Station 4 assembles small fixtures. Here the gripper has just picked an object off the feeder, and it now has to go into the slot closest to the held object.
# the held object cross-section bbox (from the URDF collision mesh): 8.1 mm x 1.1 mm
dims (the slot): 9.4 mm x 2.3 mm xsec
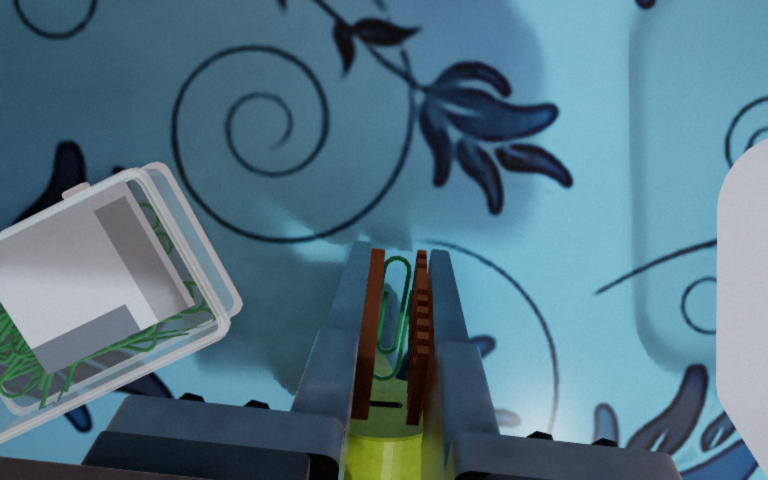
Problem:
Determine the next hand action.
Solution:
Tilt the object's tail end 5° left and 3° closer to the camera, pivoting on its leading end. Shift the object 8 mm closer to the camera. Then push it straight in.

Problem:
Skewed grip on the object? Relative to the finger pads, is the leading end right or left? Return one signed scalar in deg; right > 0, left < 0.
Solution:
-4
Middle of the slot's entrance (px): [377, 403]
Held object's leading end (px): [379, 380]
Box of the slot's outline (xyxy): [356, 400, 399, 407]
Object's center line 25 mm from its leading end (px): [399, 275]
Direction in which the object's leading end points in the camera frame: [-0.17, 0.97, 0.15]
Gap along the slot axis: 2 mm
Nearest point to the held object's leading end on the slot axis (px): [378, 397]
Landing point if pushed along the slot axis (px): [379, 387]
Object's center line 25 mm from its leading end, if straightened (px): [389, 275]
